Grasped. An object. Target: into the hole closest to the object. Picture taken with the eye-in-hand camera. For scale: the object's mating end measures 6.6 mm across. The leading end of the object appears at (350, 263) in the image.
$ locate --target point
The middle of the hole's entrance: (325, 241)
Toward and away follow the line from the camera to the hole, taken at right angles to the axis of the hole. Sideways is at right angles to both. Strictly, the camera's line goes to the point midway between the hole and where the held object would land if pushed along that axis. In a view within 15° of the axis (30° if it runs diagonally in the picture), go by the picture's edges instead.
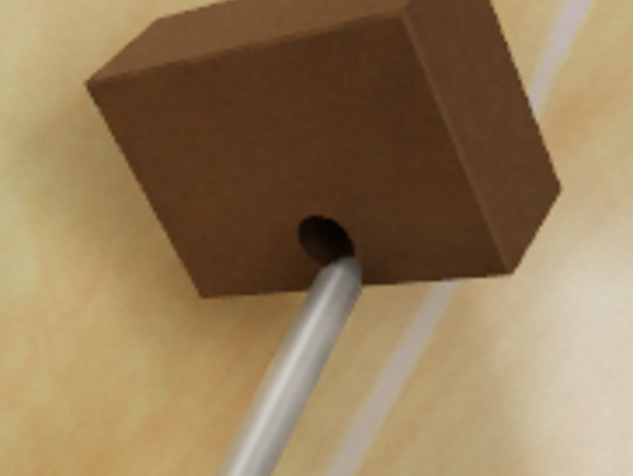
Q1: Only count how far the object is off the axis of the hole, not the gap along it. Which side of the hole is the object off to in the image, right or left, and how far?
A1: Right, 4.5 mm

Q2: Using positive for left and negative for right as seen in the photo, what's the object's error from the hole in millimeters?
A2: -4.5 mm

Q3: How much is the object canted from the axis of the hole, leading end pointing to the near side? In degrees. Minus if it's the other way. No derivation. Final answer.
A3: 7

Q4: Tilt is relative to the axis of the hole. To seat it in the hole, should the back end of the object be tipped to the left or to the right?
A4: left

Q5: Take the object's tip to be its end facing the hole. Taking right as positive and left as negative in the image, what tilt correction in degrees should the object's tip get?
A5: 7°
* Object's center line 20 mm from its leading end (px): (291, 373)
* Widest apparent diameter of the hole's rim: 63 px
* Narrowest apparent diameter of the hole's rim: 43 px
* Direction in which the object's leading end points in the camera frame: [0.42, -0.72, 0.55]
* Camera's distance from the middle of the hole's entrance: 17.7 cm
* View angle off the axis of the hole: 46 degrees

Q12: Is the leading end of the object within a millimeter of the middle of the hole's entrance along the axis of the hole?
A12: Yes
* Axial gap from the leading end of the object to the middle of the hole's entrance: 0.9 mm
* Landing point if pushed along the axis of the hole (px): (353, 259)
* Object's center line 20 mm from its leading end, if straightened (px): (283, 354)
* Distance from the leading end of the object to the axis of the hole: 4.5 mm
